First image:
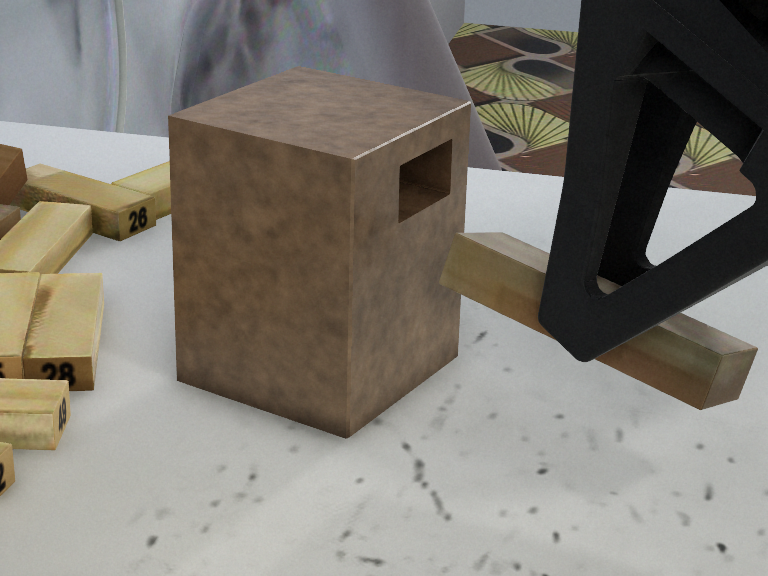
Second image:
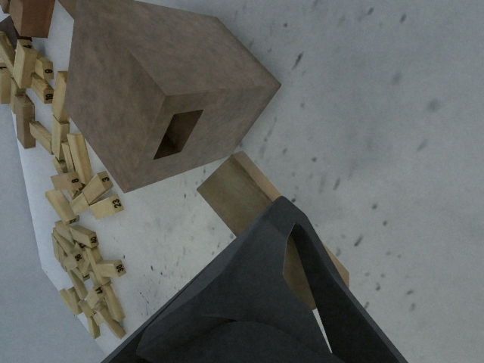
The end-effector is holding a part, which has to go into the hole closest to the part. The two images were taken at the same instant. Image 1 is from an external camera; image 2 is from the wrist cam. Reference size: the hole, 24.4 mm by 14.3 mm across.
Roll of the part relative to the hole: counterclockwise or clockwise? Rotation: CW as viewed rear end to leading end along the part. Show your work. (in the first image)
Across its leading end, its midline runs from (461,281) to (479,231)
Matched to the hole, that would run from (466,280) to (474,232)
So it's rolled about 17° clockwise
So: Clockwise
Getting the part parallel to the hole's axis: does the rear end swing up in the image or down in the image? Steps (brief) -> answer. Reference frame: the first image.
Leading end at (470,256)
50 mm back along its center line: (660,344)
If it were straight, that would be at (674,310)
The difference has a component of 37.0 px down in the image
At about 4.67 px/mm, that's 37.0 / 4.67 = 7.9 mm
Its rear end leans asin(7.9 / 50) = 9° that way, so its leading end points up in the image
So: Up
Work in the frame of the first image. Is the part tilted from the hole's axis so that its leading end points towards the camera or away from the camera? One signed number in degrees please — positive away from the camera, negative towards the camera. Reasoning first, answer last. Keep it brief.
If it were straight, the part would be seen about 64° from end-on
It's seen about 63° from end-on
Its rear end leans 64 - 63 = 1° towards the camera, so its leading end points away from the camera
So: 1
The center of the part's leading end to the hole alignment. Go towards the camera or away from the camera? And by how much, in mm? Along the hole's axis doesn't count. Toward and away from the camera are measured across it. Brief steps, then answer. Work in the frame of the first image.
The first image: leading end at (470,256), hole at (425,180)
The second image: leading end at (219,169), hole at (177,135)
Let g be the gap along the axis, d the offset away from the first image's camera, and s the offset downward in the first image
s ≈ 14.7 mm
In the first image it looks 14.1 mm out along the axis: 0.88 g + 0.47 d - 0.01 s = 14.1
In the second image it looks 4.6 mm across the axis (right is positive): 0.93 d + 0.36 s = 4.6
Solving: g = 16.6 mm, d = -0.7 mm
So: 0.7 mm away
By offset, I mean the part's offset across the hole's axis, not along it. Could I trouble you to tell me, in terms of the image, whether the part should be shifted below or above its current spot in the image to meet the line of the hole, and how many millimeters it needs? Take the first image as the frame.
Above, 14.7 mm
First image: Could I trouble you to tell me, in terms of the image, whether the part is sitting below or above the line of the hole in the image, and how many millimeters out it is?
Below, 14.7 mm
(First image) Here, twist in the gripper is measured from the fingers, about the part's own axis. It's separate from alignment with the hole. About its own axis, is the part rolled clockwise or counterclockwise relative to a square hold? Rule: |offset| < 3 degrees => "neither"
Clockwise
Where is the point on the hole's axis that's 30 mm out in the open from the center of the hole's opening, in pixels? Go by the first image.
(540,207)
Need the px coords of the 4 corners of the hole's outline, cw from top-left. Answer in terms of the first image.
(399,165), (452,138), (450,194), (397,224)
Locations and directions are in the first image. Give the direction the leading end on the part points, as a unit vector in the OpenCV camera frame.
[-0.78, -0.39, 0.49]
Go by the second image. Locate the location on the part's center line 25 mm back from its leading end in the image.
(258,215)
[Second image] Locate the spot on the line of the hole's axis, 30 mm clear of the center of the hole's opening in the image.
(226,195)
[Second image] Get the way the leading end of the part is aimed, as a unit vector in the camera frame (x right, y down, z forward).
[-0.65, -0.76, 0.05]
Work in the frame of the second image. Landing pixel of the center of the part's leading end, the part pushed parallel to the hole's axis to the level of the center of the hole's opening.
(196,140)
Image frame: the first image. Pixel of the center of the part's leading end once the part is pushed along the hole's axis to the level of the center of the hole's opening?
(409,240)
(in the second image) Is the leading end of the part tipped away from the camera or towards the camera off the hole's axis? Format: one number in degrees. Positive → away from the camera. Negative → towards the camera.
-9
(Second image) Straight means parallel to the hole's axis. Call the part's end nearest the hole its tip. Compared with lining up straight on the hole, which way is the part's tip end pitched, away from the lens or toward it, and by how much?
Toward the lens, 9°
